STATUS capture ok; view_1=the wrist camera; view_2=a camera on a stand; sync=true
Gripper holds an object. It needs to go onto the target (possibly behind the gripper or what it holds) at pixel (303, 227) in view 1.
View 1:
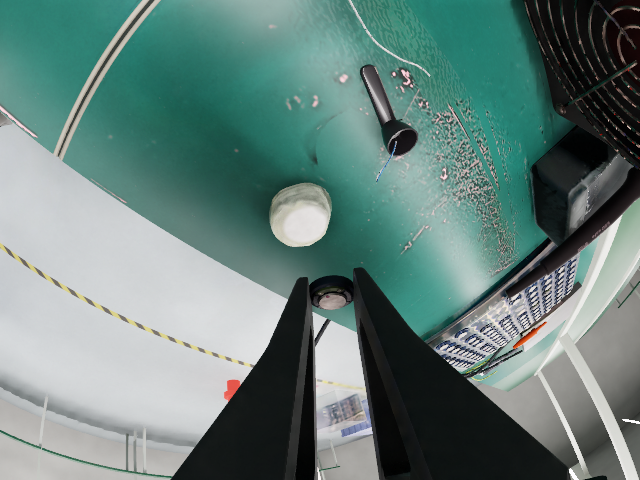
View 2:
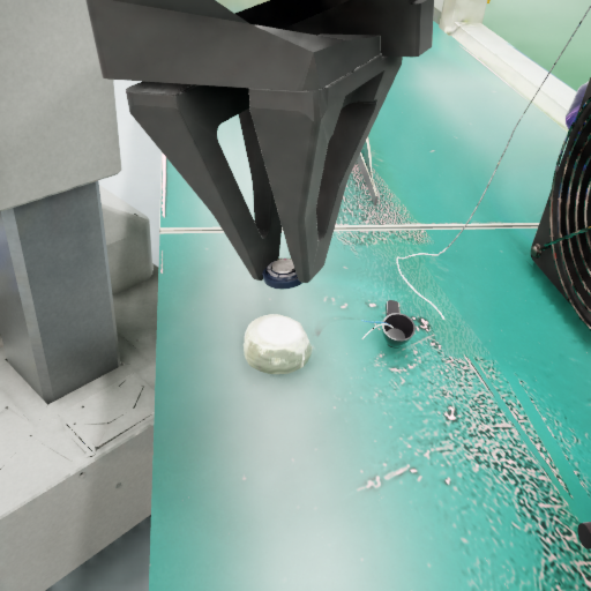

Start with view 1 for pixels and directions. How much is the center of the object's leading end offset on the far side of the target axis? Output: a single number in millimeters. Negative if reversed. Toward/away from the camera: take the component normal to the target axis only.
4.6
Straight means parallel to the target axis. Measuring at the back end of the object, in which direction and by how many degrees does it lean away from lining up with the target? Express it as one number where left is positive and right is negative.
+9°
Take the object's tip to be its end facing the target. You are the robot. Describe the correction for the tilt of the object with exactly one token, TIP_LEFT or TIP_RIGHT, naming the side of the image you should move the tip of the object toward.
TIP_LEFT
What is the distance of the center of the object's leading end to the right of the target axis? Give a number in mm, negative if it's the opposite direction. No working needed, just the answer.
3.2
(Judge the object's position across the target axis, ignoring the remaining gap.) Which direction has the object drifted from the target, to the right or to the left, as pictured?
It has drifted to the right.
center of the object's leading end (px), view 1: (331, 290)
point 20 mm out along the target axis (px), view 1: (313, 263)
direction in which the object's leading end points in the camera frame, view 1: [-0.06, -0.70, 0.72]
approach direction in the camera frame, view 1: [-0.22, -0.65, 0.73]
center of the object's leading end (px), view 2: (285, 276)
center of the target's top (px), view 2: (277, 329)
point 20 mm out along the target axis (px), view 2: (280, 288)
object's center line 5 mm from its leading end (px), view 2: (284, 265)
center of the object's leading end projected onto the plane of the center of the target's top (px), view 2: (280, 339)
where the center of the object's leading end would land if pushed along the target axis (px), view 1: (313, 233)
